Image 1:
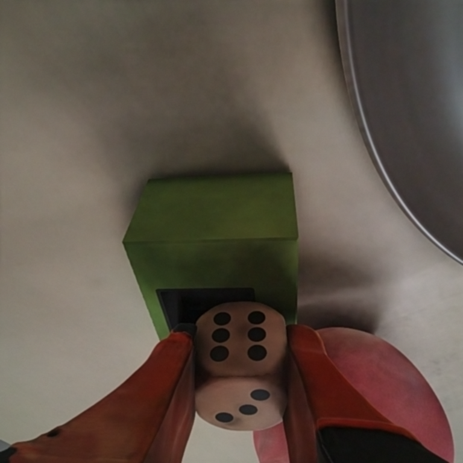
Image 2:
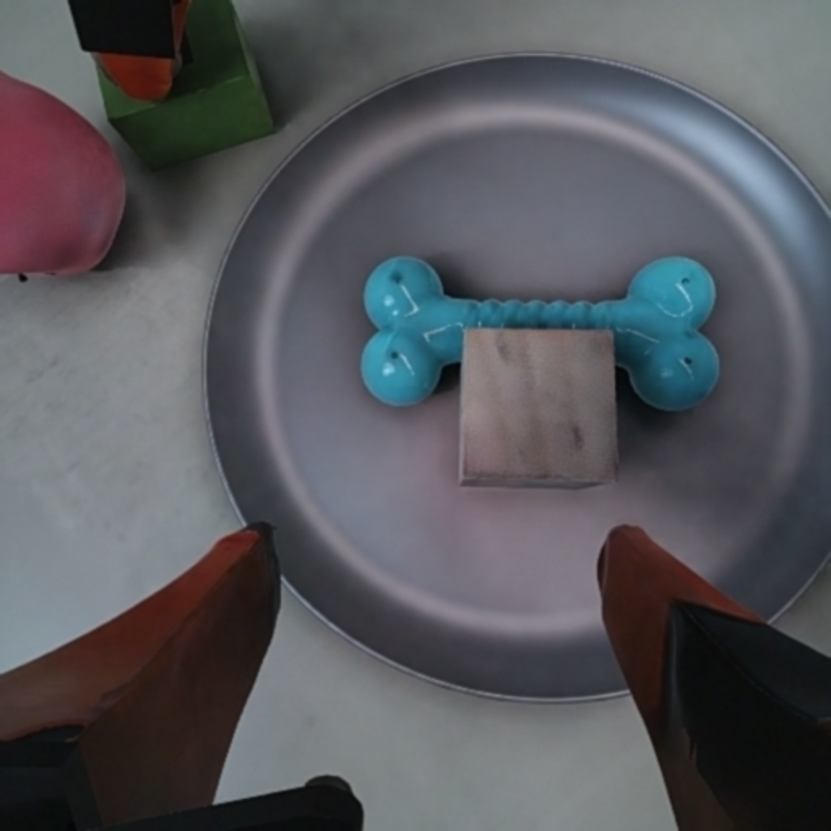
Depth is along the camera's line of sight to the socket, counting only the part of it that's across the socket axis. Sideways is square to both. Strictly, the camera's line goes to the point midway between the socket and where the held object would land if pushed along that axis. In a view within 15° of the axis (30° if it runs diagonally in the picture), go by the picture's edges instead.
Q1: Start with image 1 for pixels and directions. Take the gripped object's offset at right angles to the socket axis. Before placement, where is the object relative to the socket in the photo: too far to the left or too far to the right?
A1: It's too far to the right.
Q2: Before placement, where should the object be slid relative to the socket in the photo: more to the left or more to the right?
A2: It should be slid more to the left.
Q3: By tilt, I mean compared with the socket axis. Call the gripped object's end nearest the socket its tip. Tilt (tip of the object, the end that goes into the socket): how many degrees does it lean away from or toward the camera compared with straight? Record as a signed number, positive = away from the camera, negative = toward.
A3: 5°
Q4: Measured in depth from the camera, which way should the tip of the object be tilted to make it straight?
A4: Toward the camera
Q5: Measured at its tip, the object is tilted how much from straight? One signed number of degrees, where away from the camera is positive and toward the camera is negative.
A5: +5°
